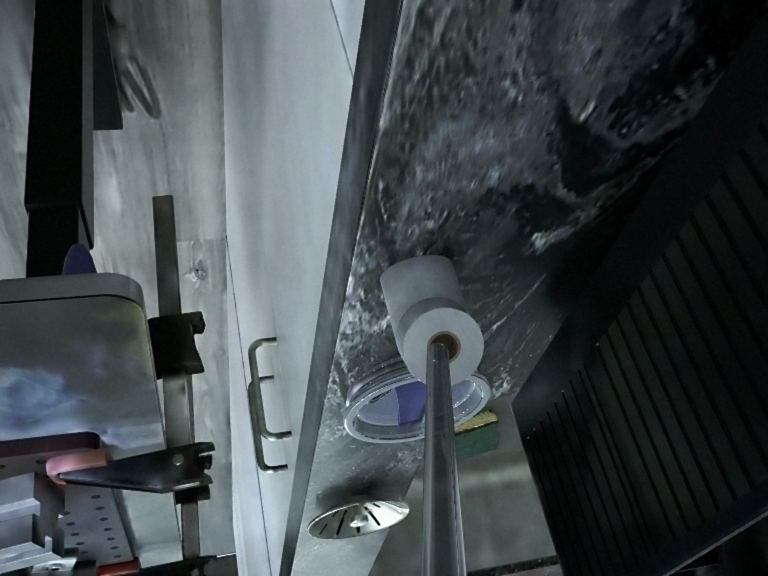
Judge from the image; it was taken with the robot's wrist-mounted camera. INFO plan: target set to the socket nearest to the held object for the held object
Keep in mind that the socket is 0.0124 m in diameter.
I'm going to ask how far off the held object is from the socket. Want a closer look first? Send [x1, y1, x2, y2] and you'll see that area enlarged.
[390, 300, 490, 400]
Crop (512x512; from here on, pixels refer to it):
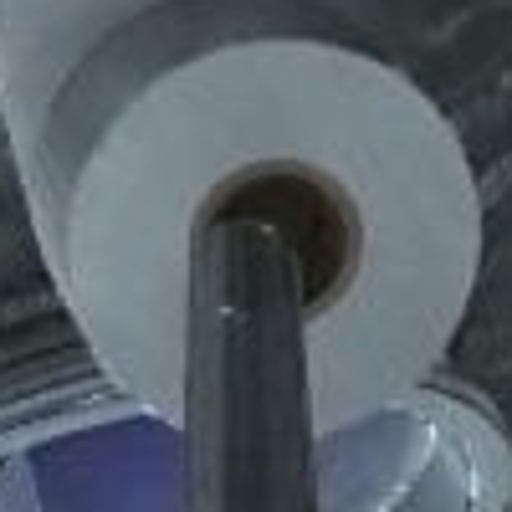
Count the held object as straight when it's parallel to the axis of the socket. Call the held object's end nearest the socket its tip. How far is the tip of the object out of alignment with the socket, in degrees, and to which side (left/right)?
11 degrees, right
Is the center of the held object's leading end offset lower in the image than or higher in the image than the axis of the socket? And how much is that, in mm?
0.2 mm lower
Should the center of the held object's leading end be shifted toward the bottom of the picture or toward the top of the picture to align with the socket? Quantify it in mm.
0.2 mm up
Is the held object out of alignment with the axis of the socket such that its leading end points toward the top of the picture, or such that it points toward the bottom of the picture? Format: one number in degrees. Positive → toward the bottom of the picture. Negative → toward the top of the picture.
2
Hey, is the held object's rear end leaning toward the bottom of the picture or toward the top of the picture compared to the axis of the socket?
up
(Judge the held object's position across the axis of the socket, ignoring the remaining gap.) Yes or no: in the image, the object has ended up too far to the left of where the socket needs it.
Yes
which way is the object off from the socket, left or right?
left
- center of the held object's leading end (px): (243, 272)
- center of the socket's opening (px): (276, 244)
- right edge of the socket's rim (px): (348, 241)
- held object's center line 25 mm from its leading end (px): (245, 358)
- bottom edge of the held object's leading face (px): (242, 326)
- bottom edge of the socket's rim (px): (274, 315)
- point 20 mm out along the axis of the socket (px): (328, 316)
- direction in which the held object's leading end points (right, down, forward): [0.06, -0.18, 0.98]
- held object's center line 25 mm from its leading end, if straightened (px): (308, 367)
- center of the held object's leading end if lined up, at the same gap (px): (293, 268)
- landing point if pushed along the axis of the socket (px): (227, 248)
